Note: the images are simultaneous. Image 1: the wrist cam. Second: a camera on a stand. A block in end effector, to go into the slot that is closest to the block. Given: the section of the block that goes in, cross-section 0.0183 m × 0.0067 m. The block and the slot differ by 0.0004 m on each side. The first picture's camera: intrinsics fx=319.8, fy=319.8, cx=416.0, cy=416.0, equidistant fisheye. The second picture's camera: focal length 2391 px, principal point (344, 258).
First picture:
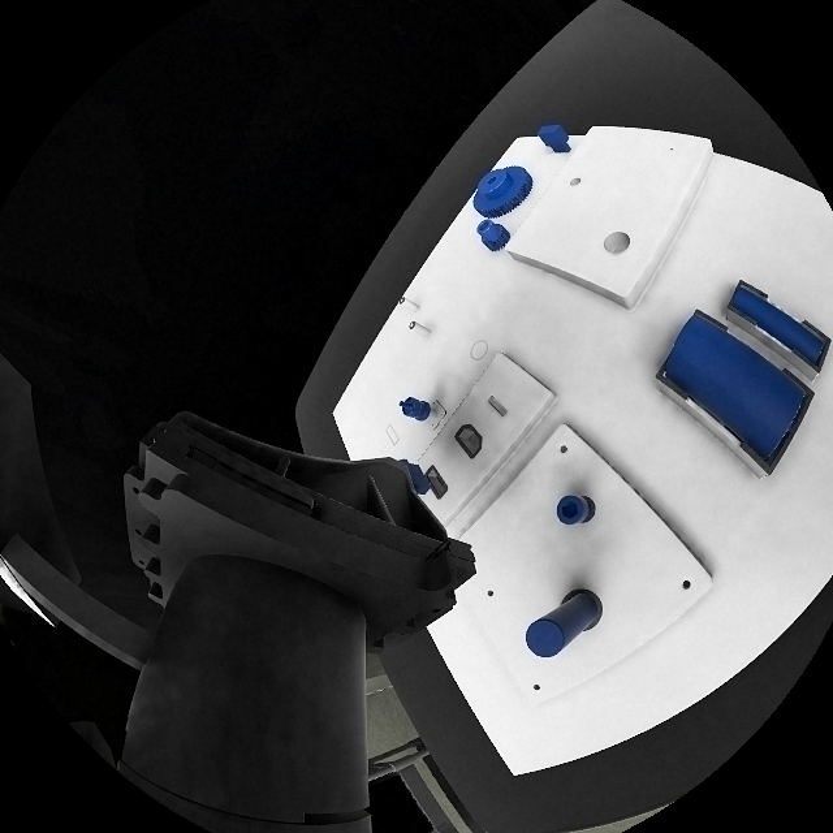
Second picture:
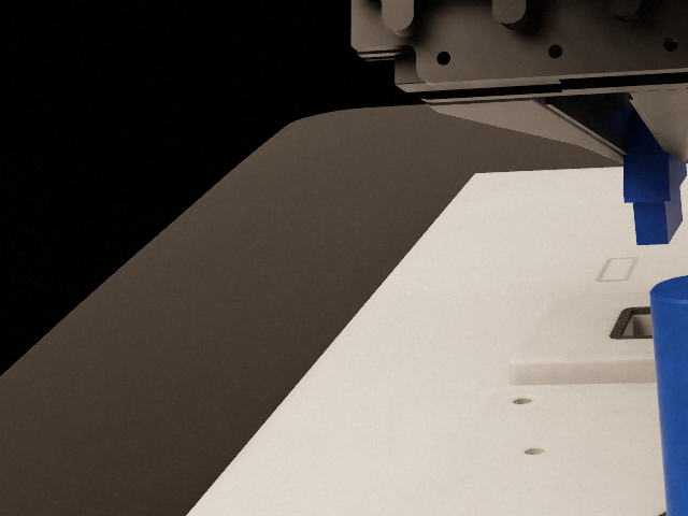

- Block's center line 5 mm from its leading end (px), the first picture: (415, 478)
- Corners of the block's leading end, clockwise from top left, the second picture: (652, 221), (683, 220), (668, 244), (636, 245)
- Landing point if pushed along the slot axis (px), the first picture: (446, 483)
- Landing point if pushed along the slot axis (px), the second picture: (667, 331)
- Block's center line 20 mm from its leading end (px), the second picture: (651, 140)
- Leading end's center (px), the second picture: (660, 232)
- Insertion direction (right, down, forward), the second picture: [0.10, 0.96, 0.25]
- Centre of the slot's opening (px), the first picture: (435, 481)

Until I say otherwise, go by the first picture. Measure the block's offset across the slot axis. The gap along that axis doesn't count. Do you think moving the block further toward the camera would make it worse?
Yes
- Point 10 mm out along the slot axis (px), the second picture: (639, 278)

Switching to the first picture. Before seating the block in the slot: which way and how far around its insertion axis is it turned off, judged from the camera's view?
clockwise 2.8°
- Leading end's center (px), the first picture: (421, 479)
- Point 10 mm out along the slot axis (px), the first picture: (424, 480)
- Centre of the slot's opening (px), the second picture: (642, 322)

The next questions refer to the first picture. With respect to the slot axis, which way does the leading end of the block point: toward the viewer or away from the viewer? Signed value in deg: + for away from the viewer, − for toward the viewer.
0.3
